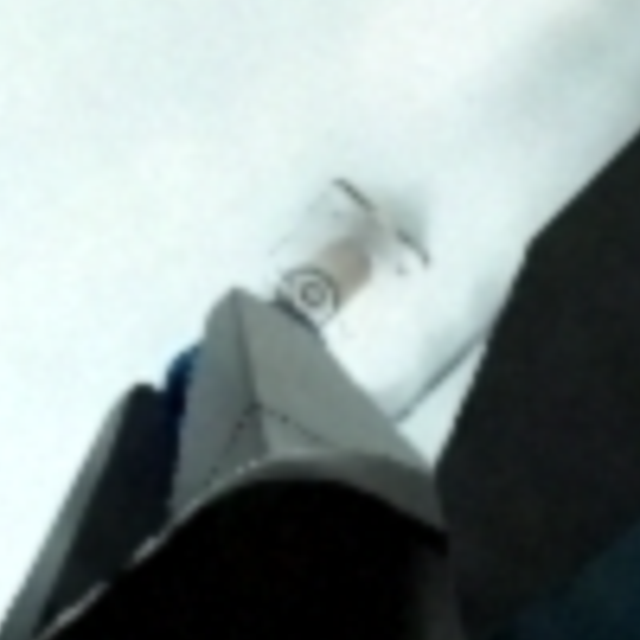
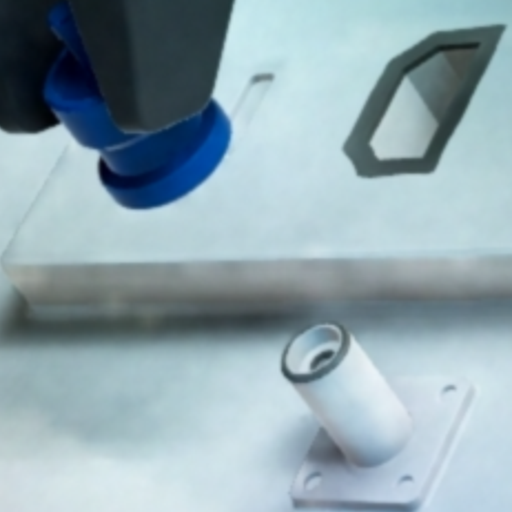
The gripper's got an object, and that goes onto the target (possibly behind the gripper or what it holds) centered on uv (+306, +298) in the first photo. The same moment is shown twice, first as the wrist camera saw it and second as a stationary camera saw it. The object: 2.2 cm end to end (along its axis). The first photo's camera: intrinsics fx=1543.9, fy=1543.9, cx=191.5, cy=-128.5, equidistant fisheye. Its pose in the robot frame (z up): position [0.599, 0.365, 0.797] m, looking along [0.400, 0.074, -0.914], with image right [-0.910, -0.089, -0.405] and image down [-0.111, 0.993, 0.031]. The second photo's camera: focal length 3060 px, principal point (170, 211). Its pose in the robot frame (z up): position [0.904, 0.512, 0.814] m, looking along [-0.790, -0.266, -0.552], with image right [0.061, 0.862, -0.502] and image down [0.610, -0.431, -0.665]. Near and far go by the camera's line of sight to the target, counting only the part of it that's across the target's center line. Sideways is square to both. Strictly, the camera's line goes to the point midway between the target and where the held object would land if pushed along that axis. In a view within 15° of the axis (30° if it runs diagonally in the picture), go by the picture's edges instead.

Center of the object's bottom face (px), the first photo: (270, 359)
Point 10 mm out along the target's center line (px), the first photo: (278, 321)
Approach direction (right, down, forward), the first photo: [0.41, -0.03, 0.91]
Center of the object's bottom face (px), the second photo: (172, 160)
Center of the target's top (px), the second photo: (313, 349)
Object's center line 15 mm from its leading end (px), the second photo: (97, 59)
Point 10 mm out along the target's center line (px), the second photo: (268, 287)
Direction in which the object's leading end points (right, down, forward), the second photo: [0.50, 0.67, 0.55]
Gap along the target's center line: 26.2 mm
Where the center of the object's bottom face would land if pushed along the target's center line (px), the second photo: (294, 325)
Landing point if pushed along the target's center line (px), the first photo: (345, 293)

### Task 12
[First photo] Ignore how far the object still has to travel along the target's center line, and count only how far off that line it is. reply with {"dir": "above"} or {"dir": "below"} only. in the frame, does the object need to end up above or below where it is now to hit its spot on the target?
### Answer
{"dir": "below"}

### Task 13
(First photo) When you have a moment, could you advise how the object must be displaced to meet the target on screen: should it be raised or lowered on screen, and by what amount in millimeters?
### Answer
Lowered, 1.2 mm

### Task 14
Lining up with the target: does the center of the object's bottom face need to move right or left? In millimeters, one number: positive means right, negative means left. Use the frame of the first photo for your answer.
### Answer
-5.2

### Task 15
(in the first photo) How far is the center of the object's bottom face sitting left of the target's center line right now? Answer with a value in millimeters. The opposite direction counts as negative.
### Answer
-5.2
